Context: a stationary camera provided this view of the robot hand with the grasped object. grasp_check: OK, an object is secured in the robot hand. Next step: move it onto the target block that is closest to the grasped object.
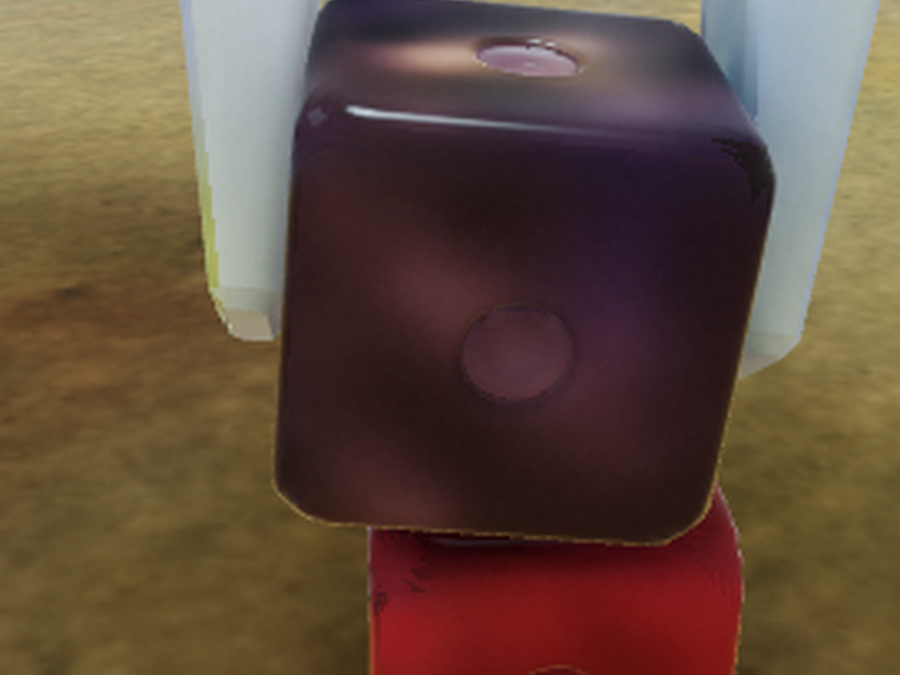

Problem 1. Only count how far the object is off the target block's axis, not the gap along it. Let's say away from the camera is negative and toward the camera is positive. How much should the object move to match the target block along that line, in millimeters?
-4.6 mm

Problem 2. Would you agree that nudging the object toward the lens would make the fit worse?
Yes

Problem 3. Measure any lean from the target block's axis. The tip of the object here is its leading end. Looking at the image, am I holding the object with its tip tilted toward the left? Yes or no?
Yes

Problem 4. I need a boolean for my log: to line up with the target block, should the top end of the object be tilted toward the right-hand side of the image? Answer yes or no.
no

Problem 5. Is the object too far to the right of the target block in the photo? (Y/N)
N

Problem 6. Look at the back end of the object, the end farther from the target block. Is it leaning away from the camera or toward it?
Toward it
